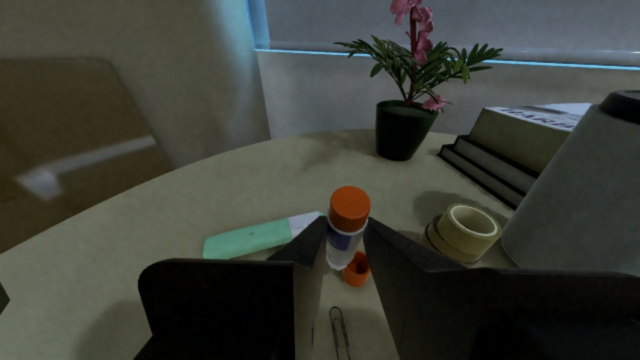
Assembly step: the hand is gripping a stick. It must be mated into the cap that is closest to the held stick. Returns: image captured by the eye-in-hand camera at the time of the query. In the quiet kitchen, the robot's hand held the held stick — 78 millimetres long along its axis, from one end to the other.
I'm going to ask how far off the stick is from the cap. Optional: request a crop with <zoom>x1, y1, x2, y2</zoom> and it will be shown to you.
<zoom>290, 190, 400, 300</zoom>
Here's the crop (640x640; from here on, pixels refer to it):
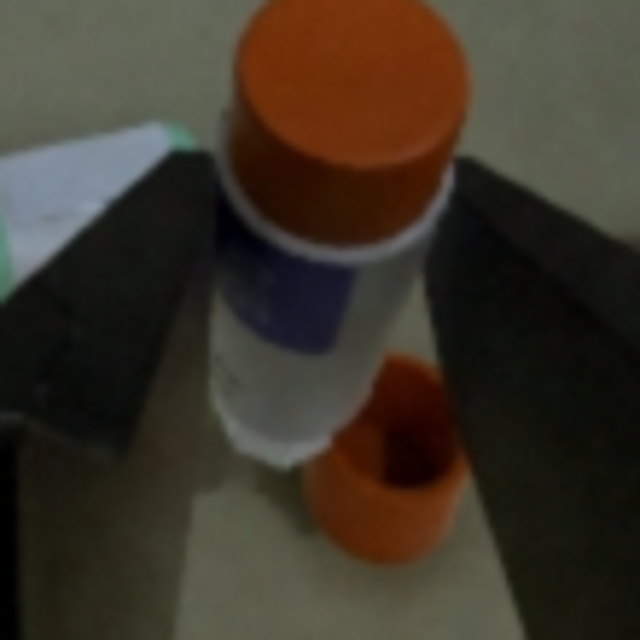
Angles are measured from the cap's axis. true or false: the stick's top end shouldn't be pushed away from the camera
false
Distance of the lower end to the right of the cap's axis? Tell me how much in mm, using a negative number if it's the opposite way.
-15.4
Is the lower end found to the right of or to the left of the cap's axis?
Left
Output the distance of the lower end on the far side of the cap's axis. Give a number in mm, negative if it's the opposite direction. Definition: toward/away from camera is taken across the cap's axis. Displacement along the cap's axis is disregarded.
-5.4
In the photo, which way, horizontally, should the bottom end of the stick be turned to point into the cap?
Right
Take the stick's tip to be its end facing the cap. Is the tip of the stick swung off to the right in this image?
No.
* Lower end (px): (278, 399)
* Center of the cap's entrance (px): (394, 422)
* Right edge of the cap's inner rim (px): (464, 442)
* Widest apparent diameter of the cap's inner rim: 145 px
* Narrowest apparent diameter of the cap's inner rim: 119 px
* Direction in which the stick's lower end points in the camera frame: [0.00, 0.65, 0.76]
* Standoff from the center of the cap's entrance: 6.0 mm
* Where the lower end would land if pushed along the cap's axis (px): (274, 424)
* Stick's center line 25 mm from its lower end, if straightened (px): (295, 282)
